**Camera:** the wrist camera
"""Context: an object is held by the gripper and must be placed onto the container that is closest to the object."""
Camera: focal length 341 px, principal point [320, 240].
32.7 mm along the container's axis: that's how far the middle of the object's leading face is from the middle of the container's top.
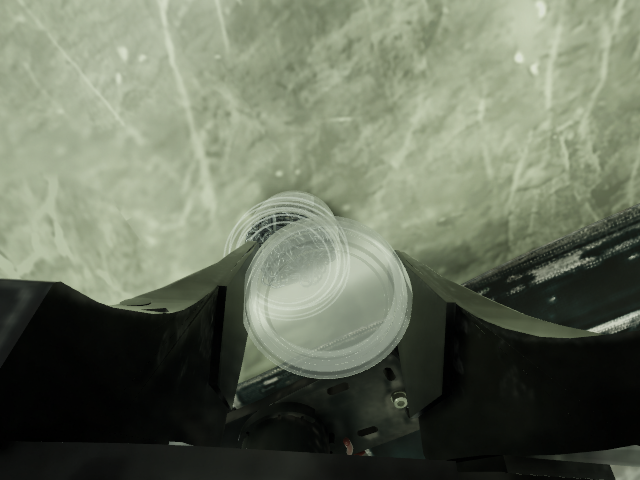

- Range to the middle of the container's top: 16.0 cm
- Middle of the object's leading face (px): [325, 292]
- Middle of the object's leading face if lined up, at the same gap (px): [278, 297]
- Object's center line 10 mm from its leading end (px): [326, 305]
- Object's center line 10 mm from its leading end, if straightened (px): [326, 305]

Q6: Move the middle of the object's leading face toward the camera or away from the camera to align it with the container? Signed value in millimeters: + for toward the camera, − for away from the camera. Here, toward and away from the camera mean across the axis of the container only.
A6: -4.2

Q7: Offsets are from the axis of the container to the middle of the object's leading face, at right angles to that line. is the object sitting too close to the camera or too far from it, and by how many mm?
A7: too close to the camera, 4.2 mm

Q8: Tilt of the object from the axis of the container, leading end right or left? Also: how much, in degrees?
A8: Left, 0.1 degrees
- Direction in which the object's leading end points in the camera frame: [0.00, -0.30, 0.95]
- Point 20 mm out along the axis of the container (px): [282, 283]

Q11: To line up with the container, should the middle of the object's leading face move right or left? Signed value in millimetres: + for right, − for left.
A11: -17.3

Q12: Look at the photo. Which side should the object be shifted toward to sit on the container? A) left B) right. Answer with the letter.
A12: A
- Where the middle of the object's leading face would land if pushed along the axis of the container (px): [324, 260]
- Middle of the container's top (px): [286, 265]
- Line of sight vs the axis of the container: 22.5 degrees
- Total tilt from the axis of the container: 0.4 degrees
